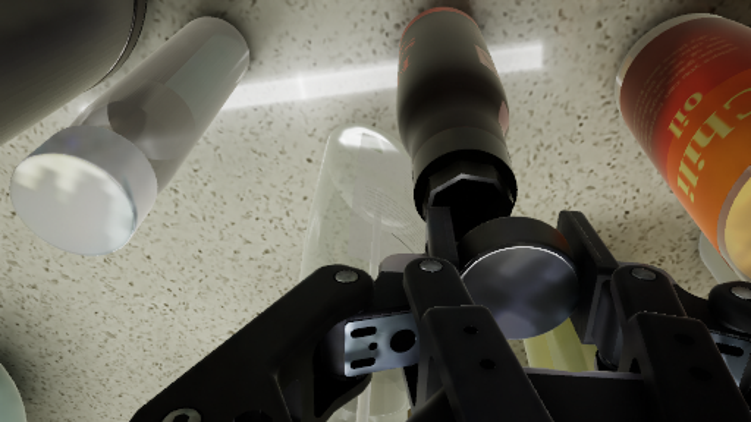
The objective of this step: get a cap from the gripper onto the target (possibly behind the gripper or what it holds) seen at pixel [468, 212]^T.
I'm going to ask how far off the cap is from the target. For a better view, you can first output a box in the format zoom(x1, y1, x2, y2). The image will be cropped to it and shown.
zoom(380, 80, 650, 350)
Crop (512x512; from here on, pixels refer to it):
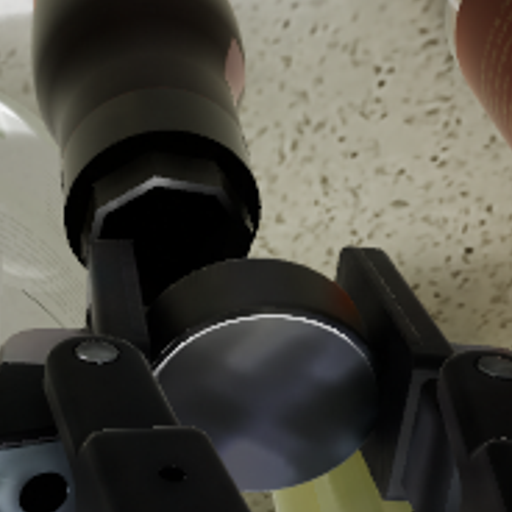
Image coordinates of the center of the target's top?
(167, 250)
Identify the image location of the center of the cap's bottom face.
(246, 350)
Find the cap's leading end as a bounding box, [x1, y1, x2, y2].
[131, 253, 363, 436]
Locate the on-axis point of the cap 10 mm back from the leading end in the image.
(257, 395)
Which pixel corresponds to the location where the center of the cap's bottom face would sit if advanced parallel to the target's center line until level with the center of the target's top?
(225, 265)
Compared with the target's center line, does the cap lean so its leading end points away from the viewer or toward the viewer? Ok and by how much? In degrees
1.6 degrees away
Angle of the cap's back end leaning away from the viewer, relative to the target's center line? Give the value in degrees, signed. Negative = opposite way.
-1.6
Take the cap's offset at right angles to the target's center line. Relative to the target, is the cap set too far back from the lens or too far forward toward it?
Too far back from the lens, 5.0 mm.
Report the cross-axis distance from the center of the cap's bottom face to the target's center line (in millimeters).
9.8
